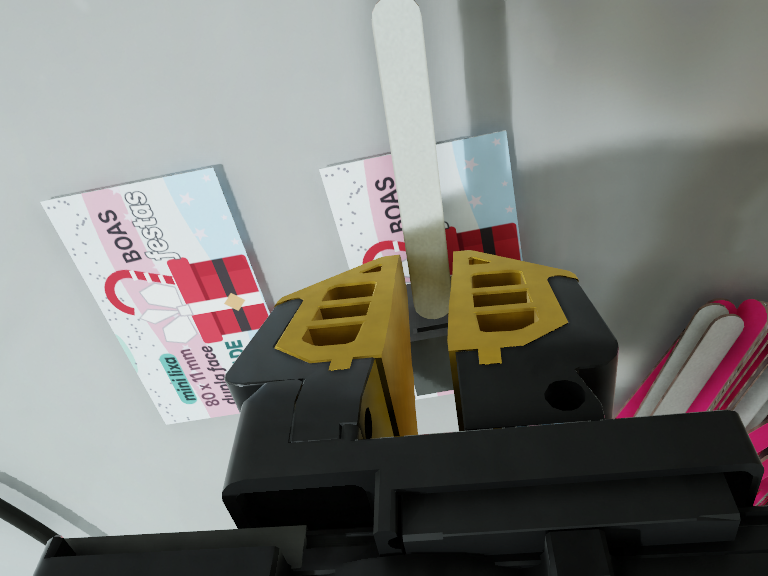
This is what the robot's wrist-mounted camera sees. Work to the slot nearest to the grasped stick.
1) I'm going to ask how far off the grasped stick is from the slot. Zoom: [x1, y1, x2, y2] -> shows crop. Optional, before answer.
[360, 170, 550, 360]
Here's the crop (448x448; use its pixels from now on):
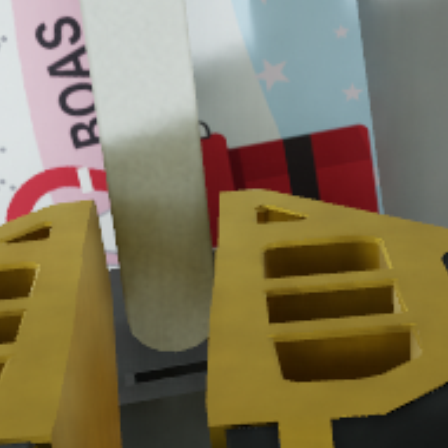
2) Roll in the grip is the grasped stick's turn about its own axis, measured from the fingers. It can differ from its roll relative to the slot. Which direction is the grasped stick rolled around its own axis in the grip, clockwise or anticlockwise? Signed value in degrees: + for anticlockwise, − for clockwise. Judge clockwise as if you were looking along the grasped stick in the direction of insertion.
3
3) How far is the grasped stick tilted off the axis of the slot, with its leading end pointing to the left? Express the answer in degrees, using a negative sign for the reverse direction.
4
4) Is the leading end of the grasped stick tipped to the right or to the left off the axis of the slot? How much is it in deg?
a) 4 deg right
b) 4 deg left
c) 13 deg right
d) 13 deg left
b
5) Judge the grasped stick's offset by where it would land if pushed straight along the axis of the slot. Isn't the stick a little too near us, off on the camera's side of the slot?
Yes
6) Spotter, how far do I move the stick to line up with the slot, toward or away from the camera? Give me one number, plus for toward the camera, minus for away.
-2.3 mm
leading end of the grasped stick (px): [177, 348]
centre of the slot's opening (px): [180, 370]
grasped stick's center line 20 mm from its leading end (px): [157, 198]
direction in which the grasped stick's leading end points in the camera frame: [0.14, 0.81, 0.57]
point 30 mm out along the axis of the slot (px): [131, 151]
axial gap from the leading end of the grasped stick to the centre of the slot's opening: 5.0 mm
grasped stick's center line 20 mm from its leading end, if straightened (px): [144, 202]
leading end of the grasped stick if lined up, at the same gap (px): [173, 336]
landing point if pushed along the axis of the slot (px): [185, 382]
